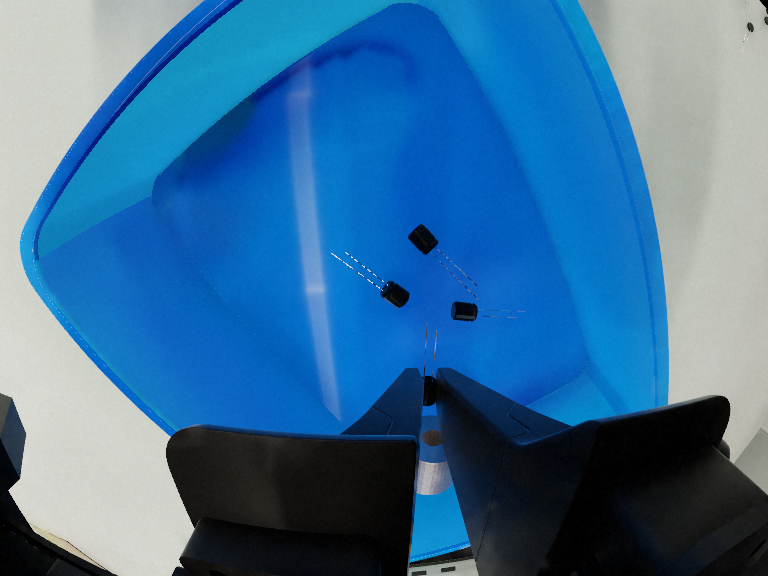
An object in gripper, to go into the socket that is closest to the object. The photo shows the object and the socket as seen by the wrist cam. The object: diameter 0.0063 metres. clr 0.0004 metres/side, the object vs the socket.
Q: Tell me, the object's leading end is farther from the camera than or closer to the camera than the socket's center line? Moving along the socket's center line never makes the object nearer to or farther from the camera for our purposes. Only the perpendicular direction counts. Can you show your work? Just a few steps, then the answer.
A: Leading end at (426, 400), socket at (433, 437)
Gap along the axis ≈ 16.0 mm
Pushed straight in, it lands at (422, 432)
Its miss has a component of 4.0 px farther from the camera
Scale that way ≈ 2.24 px/mm
Offset = 4.0 / 2.24 = 1.8 mm
So: farther
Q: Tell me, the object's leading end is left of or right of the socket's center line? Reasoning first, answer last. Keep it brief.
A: Leading end at (426, 400), socket at (433, 437)
Gap along the axis ≈ 16.0 mm
Pushed straight in, it lands at (422, 432)
Its miss has a component of 11.2 px left
Scale that way ≈ 2.97 px/mm
Offset = 11.2 / 2.97 = 3.8 mm
So: left
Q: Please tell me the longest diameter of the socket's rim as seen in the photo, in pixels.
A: 22 px
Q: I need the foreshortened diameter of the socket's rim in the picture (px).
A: 16 px
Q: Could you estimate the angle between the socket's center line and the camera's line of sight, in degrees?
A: 39°
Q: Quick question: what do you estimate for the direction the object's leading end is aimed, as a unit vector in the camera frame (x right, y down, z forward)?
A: [0.00, 0.89, 0.46]
